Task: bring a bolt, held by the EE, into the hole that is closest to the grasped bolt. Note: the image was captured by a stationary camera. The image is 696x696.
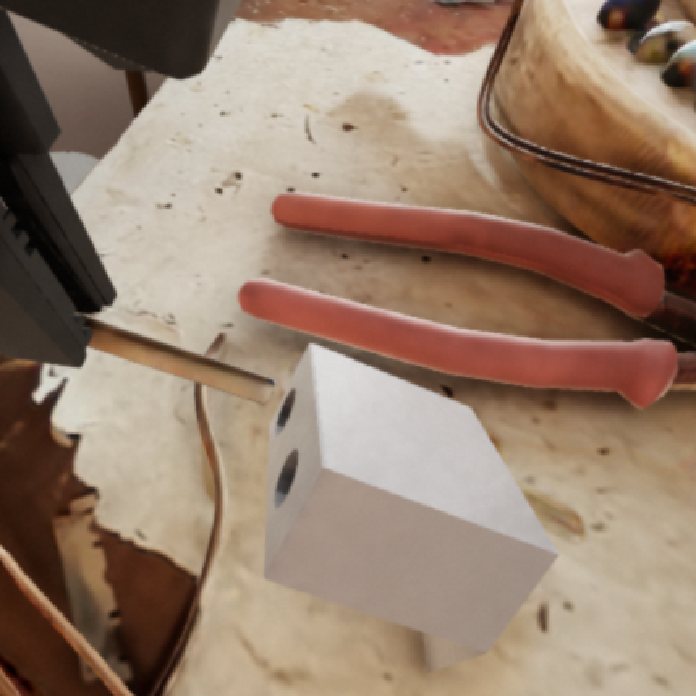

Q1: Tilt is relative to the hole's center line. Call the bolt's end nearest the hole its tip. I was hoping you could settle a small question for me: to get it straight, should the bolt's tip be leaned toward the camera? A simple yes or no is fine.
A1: No
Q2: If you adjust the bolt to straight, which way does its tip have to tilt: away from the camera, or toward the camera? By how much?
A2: Away from the camera, 5 degrees
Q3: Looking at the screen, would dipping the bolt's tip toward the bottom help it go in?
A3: Yes
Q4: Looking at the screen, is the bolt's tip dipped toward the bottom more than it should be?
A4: No
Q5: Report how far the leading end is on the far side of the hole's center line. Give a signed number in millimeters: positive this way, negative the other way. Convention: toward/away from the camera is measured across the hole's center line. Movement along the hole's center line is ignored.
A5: -7.0
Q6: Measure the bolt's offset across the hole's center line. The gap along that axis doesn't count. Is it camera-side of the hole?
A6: Yes.
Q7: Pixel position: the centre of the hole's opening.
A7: (285, 411)
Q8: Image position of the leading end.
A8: (271, 392)
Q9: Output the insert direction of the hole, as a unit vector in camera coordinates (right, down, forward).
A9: [0.91, 0.38, 0.17]
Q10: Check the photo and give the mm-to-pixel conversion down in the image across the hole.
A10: 4.7
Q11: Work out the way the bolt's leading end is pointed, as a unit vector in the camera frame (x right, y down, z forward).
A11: [0.94, 0.33, 0.09]
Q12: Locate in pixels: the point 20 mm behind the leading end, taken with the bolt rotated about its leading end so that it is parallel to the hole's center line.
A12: (177, 356)
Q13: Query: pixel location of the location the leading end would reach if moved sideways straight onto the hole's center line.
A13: (261, 402)
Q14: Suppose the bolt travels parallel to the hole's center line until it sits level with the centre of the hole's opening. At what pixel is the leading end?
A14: (296, 402)
